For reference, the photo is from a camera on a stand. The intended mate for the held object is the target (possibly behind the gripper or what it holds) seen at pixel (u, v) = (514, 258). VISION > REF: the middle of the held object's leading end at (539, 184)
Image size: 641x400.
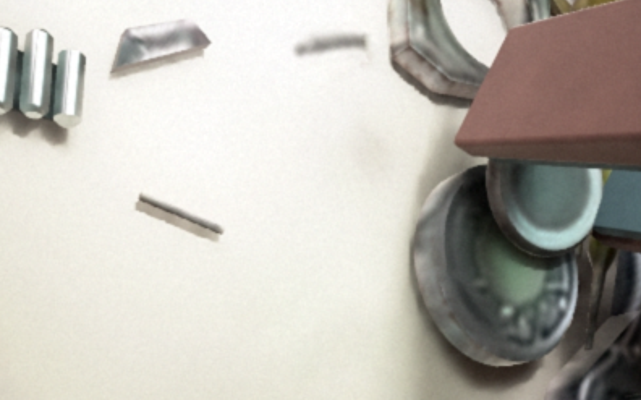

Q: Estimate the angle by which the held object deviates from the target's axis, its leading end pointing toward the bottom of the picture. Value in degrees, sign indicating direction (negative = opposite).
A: -10
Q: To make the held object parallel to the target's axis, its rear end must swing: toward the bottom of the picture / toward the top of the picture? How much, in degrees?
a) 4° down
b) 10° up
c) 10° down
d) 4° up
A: b
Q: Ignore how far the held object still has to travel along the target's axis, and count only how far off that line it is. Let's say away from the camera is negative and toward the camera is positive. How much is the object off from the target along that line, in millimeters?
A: -8.2 mm
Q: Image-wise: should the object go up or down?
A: Down
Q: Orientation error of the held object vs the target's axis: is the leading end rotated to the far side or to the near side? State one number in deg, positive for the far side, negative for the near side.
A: 8
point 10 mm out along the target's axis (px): (562, 243)
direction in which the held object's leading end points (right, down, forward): [-0.47, 0.01, 0.88]
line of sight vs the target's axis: 49°
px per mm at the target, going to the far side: 4.2
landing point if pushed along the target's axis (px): (523, 190)
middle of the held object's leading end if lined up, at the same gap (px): (530, 253)
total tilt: 13°
